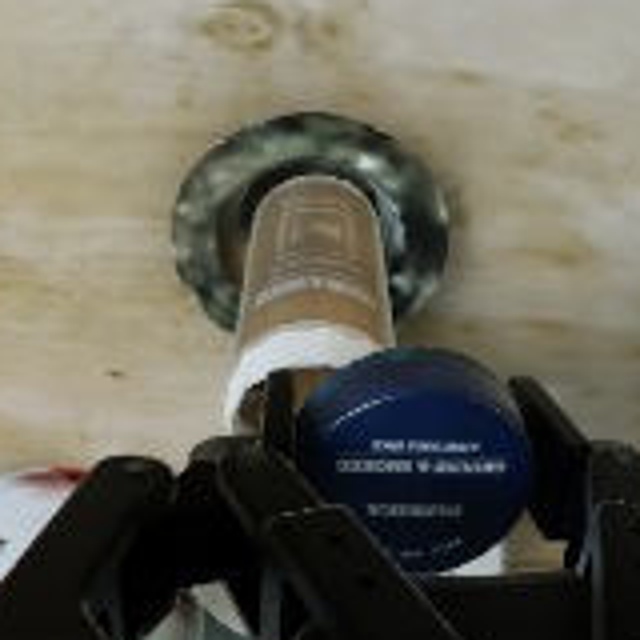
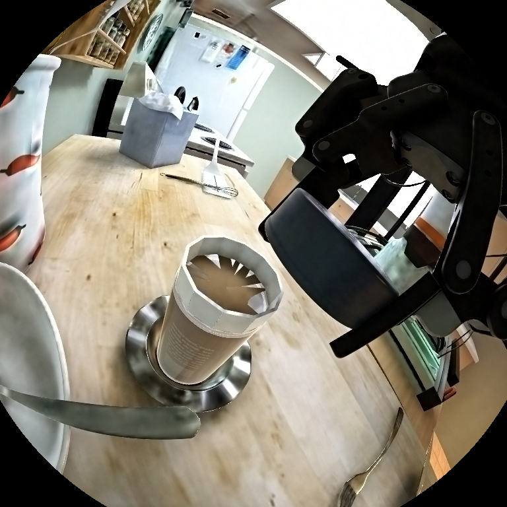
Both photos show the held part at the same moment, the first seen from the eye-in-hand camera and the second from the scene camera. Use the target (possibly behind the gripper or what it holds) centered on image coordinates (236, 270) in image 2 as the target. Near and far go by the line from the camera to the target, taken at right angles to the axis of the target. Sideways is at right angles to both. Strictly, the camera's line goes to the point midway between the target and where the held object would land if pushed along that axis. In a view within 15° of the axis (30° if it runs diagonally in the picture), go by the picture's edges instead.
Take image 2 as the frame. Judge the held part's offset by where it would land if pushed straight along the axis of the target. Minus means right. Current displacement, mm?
-25.3 mm
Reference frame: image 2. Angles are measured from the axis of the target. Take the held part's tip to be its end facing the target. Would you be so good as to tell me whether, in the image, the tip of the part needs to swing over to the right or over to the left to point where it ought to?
It needs to swing 6.9° over to the right.
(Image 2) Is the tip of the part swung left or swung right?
It's swung left.
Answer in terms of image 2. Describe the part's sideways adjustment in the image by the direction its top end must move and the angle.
Left, 6.9°
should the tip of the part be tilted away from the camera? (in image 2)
yes
